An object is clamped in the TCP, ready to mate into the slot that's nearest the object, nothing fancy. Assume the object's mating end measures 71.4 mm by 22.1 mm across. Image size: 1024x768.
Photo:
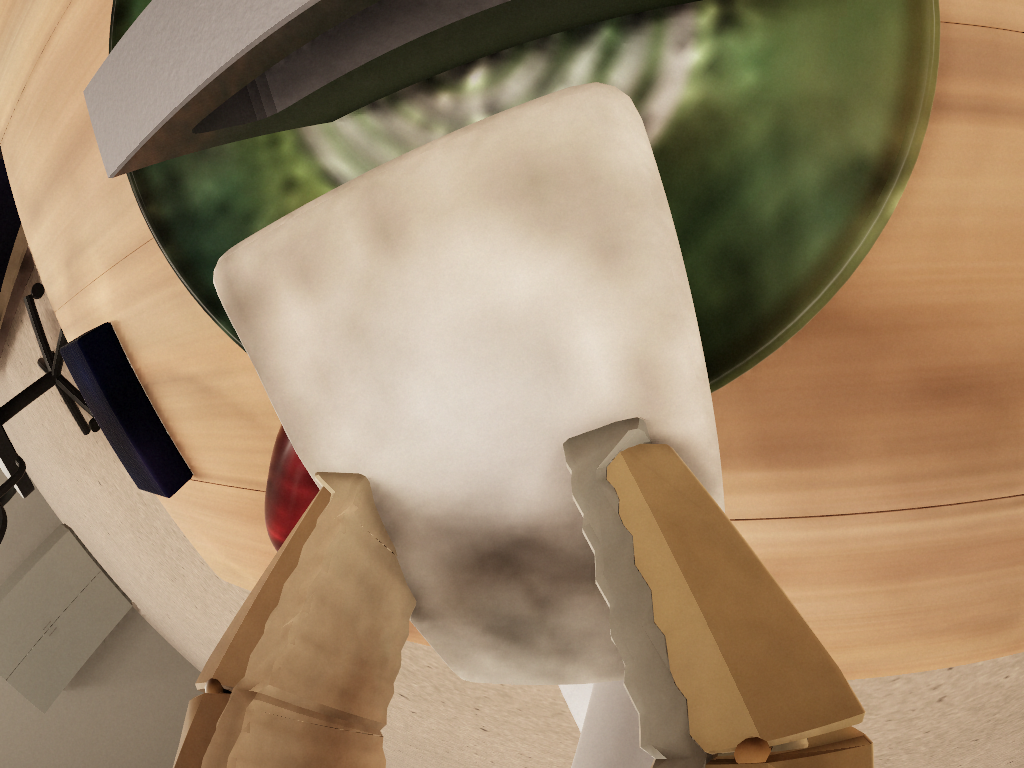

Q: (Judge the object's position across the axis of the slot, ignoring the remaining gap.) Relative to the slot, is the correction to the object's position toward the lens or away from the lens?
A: Away from the lens
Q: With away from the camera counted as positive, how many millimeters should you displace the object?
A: 6.7 mm
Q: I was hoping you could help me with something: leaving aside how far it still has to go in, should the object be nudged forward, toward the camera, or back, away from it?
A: back
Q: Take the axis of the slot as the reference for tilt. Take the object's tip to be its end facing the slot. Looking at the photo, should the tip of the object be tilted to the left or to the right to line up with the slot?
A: To the right.
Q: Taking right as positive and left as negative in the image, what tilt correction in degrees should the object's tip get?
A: 2.0°
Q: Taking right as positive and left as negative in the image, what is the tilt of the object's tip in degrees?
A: -2.0°
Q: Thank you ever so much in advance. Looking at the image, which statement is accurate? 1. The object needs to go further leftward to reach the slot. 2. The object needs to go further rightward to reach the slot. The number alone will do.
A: 2
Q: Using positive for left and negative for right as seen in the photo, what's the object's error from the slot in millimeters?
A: +2.3 mm
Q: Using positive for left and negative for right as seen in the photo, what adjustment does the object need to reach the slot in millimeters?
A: -2.3 mm
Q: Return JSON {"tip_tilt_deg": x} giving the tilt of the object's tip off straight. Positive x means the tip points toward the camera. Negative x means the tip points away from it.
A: {"tip_tilt_deg": -6.5}
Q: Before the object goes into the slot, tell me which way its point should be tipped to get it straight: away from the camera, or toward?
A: Toward
